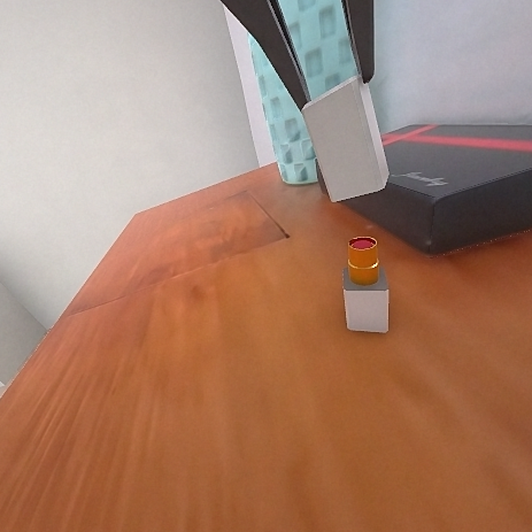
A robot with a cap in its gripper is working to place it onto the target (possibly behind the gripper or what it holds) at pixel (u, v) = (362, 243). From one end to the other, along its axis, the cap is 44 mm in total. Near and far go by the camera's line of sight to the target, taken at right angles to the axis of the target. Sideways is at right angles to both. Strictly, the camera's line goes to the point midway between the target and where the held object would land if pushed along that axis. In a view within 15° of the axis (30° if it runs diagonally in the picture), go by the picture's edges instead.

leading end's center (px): x=359, y=187
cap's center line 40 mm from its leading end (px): x=334, y=99
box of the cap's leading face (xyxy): [330, 172, 389, 202]
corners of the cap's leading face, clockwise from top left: x=341, y=186, x=389, y=172, x=383, y=189, x=330, y=202
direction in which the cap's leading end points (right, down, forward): [0.46, 0.83, 0.33]
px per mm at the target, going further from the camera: 1.0
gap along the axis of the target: 30.8 mm
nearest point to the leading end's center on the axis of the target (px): x=359, y=187
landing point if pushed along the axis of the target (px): x=362, y=242
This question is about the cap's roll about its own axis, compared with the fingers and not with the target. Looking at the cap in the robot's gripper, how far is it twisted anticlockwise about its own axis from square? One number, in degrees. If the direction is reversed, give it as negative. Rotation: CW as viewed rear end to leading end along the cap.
-13
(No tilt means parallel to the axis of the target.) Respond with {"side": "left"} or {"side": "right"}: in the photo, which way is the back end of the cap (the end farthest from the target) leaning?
{"side": "left"}
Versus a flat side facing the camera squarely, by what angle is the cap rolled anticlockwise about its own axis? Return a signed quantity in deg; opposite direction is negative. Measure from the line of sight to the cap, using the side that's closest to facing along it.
-14
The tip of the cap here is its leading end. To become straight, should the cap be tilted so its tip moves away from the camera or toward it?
It should be tilted so its tip moves away from the camera.
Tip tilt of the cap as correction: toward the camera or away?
As correction, the tip should be tilted 3° away from the camera.
